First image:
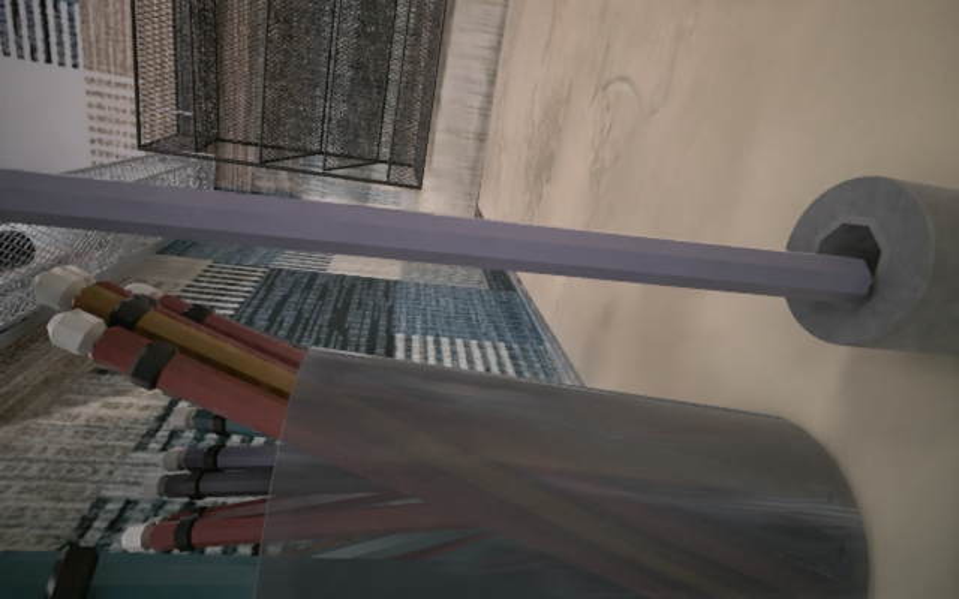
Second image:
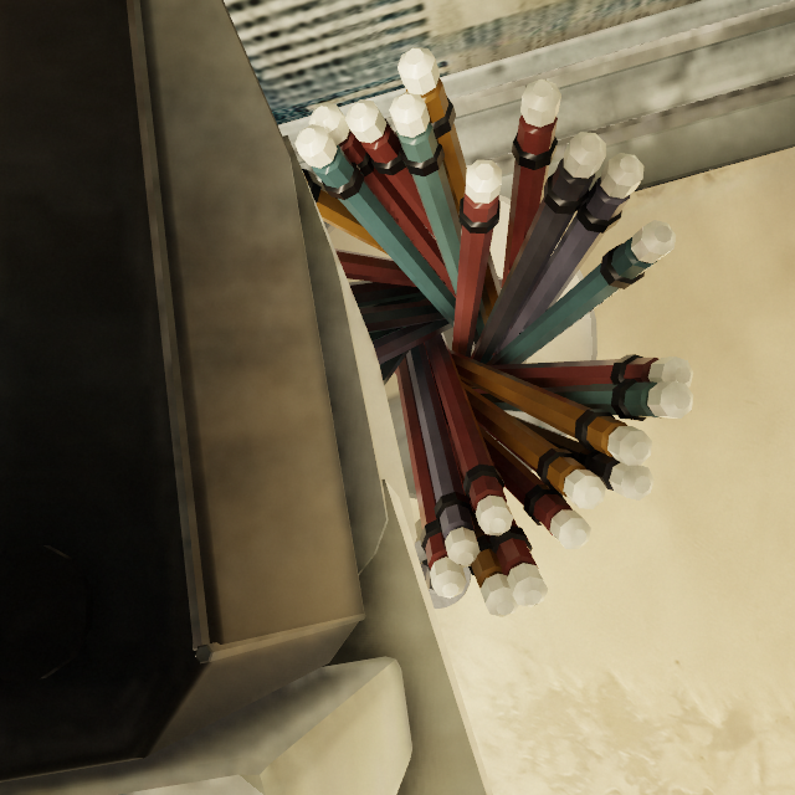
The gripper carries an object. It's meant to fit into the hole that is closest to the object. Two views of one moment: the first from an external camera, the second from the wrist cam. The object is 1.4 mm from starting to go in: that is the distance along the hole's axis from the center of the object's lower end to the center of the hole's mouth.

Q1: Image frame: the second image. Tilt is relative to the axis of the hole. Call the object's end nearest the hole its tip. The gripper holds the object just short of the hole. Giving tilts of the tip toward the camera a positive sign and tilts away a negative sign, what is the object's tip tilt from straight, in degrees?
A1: -4°
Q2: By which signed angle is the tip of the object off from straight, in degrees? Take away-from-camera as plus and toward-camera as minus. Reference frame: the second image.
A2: +4°
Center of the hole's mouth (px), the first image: [844, 261]
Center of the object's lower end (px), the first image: [855, 280]
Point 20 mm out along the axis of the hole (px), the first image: [732, 246]
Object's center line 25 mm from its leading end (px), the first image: [699, 265]
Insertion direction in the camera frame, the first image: [0.98, 0.10, 0.18]
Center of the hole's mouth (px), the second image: [434, 573]
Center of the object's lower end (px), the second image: [420, 572]
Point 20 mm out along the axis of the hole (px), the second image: [430, 591]
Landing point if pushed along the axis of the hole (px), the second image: [420, 571]
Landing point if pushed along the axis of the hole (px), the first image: [863, 281]
